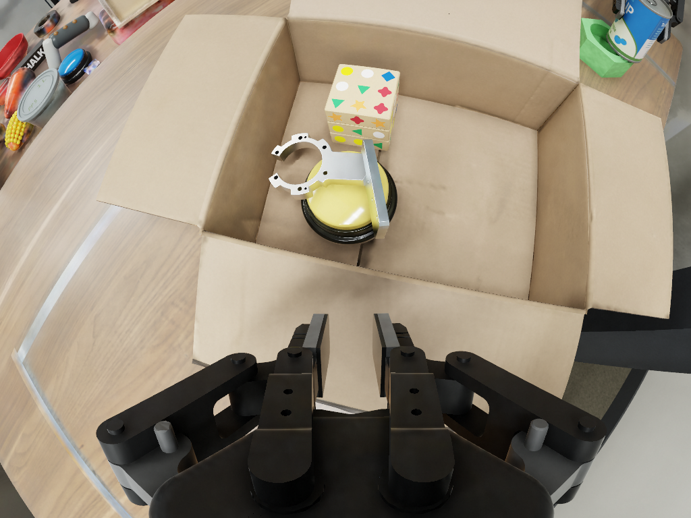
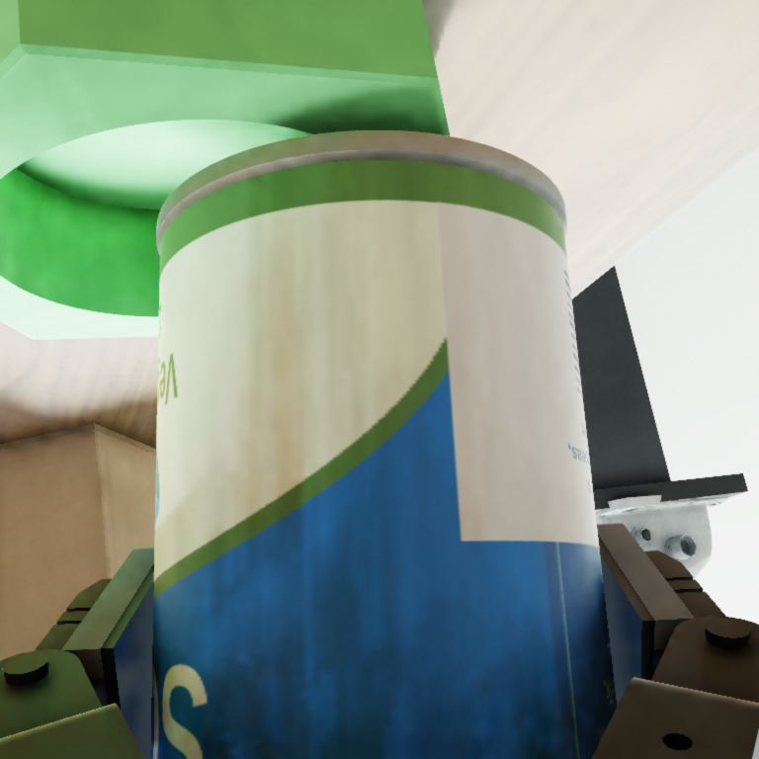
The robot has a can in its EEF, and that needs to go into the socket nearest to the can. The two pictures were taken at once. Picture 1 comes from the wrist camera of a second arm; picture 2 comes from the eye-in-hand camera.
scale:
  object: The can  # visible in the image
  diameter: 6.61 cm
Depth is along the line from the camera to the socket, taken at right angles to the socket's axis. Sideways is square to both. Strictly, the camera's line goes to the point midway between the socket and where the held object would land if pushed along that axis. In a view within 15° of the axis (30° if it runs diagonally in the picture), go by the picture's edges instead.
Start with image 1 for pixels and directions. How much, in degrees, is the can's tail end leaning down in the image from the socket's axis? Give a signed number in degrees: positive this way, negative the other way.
-5

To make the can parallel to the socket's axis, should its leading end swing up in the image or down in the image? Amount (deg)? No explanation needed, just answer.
5° up

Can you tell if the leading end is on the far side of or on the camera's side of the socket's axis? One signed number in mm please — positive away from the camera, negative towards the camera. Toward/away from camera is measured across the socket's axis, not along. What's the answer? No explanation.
11

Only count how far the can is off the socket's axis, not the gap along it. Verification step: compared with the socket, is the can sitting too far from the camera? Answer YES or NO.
YES

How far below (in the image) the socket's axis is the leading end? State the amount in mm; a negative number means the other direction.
25

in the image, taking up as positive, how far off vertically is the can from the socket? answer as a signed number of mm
-25 mm

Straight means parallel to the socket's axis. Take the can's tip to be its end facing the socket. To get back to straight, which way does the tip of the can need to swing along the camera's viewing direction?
Toward the camera
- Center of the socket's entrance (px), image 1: (608, 39)
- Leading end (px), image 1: (624, 46)
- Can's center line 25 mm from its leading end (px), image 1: (631, 36)
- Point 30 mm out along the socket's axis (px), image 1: (618, 26)
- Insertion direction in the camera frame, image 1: [0.04, 0.19, 0.98]
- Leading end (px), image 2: (362, 236)
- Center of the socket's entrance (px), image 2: (194, 238)
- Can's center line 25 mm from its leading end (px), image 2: (369, 381)
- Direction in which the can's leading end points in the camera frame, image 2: [-0.05, -0.96, 0.27]
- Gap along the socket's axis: 5 mm
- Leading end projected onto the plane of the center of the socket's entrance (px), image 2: (358, 211)
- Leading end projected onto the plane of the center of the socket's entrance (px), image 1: (622, 48)

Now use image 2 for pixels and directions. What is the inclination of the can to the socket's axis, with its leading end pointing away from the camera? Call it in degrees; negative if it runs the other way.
-2
